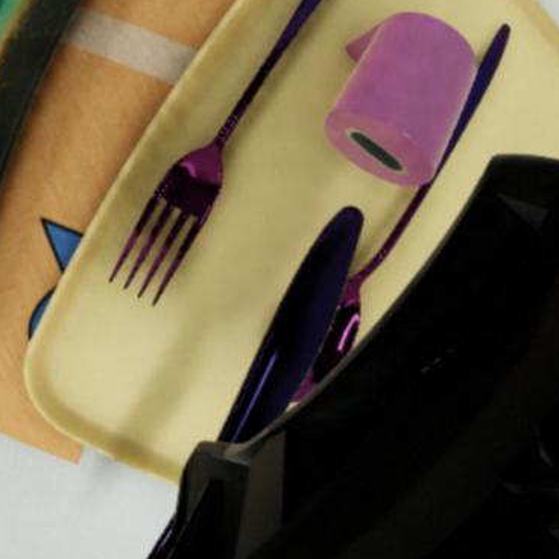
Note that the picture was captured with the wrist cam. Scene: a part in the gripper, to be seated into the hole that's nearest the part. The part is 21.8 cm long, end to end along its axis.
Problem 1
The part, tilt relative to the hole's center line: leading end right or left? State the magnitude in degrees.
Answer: left, 5°

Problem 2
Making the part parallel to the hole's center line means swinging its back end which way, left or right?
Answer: left

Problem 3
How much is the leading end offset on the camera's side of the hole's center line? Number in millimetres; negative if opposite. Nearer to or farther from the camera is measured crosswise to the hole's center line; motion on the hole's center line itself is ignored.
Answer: -6.8

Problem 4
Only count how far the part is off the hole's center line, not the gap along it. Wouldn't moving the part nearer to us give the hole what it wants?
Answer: Yes
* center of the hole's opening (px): [377, 151]
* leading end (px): [356, 207]
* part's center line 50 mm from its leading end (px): [284, 357]
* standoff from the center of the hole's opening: 16.5 mm
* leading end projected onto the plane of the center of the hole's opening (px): [379, 163]
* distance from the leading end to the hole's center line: 7.2 mm
